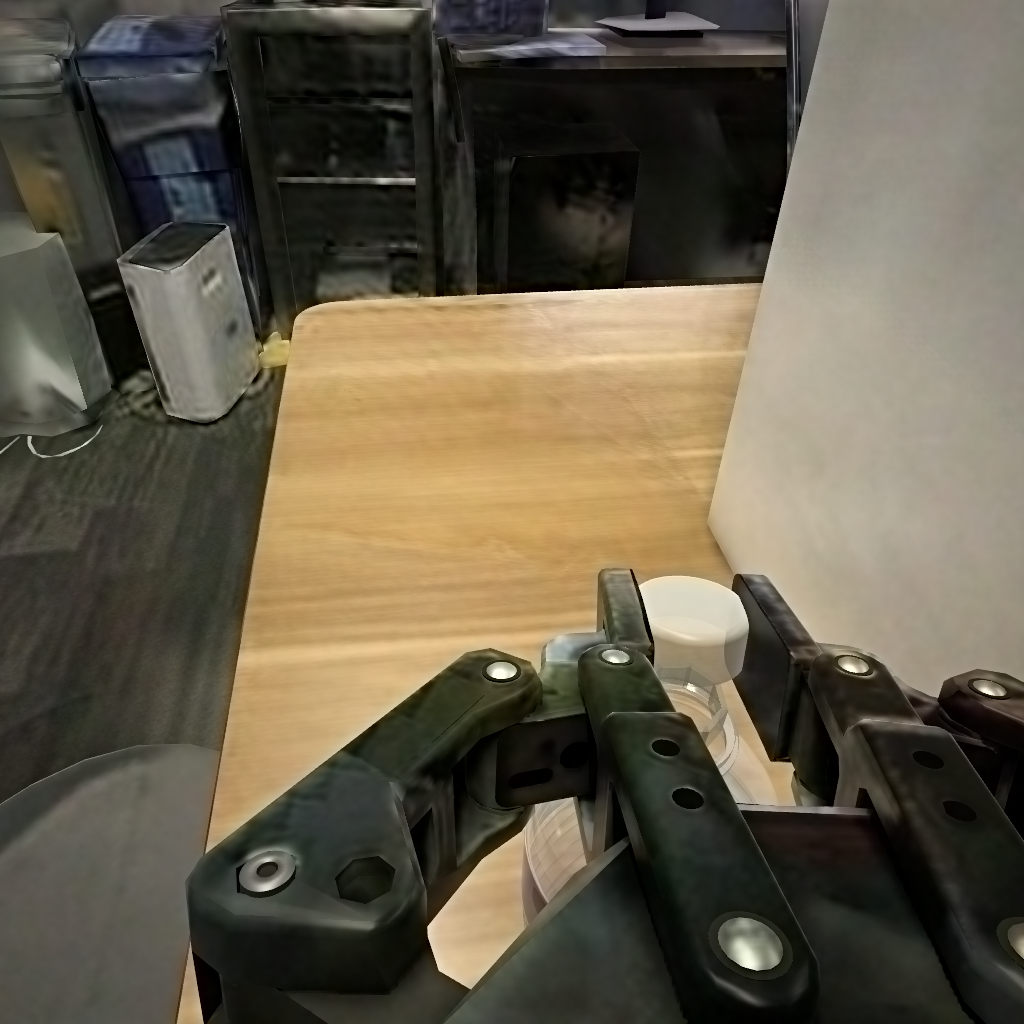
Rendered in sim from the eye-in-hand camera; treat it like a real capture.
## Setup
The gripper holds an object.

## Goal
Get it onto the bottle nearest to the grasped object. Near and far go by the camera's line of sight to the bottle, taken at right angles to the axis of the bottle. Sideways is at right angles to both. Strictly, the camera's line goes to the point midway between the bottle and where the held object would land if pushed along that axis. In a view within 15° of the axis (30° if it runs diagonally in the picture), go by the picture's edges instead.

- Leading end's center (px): (683, 649)
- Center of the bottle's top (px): (682, 695)
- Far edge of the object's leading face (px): (692, 618)
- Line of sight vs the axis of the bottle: 40°
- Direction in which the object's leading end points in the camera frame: [-0.01, 0.90, 0.43]
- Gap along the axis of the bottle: 14.6 mm
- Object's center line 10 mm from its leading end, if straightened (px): (691, 616)
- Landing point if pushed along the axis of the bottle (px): (672, 692)
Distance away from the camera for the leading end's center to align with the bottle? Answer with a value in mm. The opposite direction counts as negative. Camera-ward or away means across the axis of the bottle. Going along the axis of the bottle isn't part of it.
0.0
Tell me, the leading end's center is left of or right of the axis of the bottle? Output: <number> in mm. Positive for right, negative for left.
-2.2
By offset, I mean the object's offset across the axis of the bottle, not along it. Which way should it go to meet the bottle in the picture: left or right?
Right
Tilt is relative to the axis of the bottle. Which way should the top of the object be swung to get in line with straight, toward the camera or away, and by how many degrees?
Toward the camera, 13°
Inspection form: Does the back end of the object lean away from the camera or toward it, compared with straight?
The back end leans 13° away from the camera.
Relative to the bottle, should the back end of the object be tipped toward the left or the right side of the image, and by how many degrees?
Toward the right side, 5 degrees
